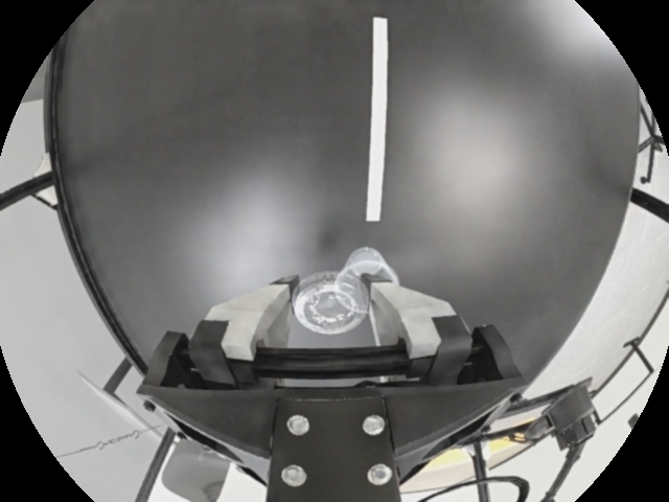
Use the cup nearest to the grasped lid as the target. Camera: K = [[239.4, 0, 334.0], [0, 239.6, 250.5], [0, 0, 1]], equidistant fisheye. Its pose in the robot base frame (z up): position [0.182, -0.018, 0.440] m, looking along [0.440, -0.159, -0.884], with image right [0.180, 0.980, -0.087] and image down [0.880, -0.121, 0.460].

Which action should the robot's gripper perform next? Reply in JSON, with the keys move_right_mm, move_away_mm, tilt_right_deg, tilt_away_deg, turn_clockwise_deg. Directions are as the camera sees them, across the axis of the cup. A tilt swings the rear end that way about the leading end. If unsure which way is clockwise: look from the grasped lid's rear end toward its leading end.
{"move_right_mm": 22.4, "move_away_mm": -0.2, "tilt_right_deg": -6, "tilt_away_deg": -3, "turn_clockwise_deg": 0}

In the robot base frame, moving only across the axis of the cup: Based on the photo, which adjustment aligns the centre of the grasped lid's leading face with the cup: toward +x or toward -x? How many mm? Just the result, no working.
+x, 4.1 mm

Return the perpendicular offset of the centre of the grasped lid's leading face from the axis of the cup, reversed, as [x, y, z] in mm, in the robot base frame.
[4.1, 22.1, 0.0]
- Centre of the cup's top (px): (366, 289)
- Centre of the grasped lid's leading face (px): (330, 302)
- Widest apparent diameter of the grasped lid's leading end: 77 px
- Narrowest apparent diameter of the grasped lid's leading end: 57 px
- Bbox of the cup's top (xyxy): [333, 260, 399, 313]
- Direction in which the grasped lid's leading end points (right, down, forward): [-0.02, -0.51, 0.86]
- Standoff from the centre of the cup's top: 15.3 mm
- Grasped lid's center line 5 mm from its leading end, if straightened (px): (329, 307)
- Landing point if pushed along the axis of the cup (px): (332, 287)
